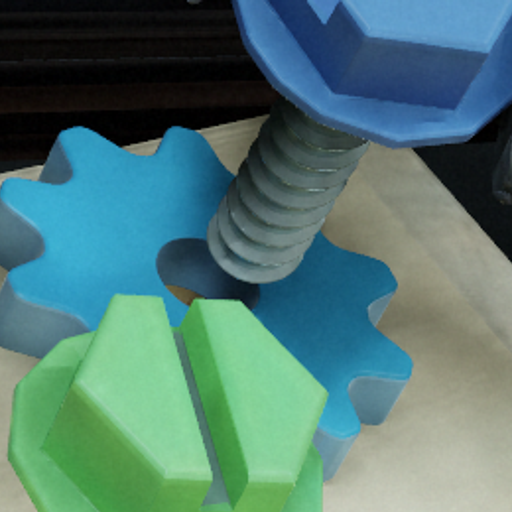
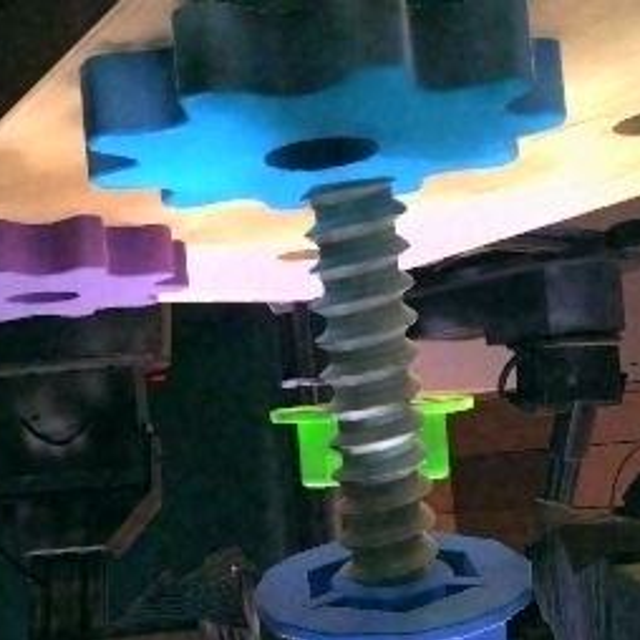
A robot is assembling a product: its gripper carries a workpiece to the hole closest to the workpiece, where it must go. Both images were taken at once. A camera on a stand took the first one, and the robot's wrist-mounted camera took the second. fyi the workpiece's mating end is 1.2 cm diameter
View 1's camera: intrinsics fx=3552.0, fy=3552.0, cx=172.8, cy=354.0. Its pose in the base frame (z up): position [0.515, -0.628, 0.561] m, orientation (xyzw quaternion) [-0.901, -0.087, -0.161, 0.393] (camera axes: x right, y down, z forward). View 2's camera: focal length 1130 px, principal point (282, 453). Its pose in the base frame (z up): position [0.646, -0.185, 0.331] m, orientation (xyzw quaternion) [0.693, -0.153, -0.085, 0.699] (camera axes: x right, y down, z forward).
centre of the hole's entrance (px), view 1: (208, 276)
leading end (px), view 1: (245, 250)
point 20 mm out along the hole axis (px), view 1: (271, 157)
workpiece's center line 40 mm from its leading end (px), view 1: (354, 55)
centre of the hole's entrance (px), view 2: (321, 155)
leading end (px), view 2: (346, 180)
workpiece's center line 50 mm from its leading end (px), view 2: (389, 602)
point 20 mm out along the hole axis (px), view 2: (338, 330)
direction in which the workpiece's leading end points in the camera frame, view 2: [-0.12, -0.96, -0.24]
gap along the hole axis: 3.9 mm
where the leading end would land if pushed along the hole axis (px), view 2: (343, 145)
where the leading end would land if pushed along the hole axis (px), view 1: (233, 272)
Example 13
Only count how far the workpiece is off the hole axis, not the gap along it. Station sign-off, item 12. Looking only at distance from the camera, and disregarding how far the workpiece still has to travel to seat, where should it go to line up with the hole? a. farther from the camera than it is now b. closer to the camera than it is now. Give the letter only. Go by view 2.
a
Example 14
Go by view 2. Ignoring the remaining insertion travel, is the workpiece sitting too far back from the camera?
No.
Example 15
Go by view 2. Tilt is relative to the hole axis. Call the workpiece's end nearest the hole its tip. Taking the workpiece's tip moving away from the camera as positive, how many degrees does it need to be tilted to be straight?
14.3°
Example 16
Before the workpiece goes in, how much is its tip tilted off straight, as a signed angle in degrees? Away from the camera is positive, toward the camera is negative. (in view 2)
-14.3°
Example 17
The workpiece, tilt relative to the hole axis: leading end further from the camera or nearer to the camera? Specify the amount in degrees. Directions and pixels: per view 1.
further, 14.2 degrees
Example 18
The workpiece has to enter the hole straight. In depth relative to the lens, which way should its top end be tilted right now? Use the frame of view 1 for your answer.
Away from the lens
